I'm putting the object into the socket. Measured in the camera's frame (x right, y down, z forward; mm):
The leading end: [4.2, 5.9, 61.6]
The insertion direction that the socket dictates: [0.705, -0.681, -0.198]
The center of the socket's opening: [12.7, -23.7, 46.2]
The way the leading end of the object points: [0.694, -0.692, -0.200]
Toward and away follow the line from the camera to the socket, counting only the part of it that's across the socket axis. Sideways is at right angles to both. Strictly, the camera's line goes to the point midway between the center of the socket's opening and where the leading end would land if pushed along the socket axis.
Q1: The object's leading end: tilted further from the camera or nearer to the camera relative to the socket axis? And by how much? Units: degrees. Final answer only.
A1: 0 deg

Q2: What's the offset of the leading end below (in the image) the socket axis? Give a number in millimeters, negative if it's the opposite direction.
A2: 15.5

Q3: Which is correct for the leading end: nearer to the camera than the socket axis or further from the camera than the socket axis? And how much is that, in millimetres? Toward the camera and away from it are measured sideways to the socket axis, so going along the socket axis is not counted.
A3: 9.7 mm further

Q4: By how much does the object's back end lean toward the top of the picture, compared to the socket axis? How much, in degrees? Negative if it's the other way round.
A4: -1
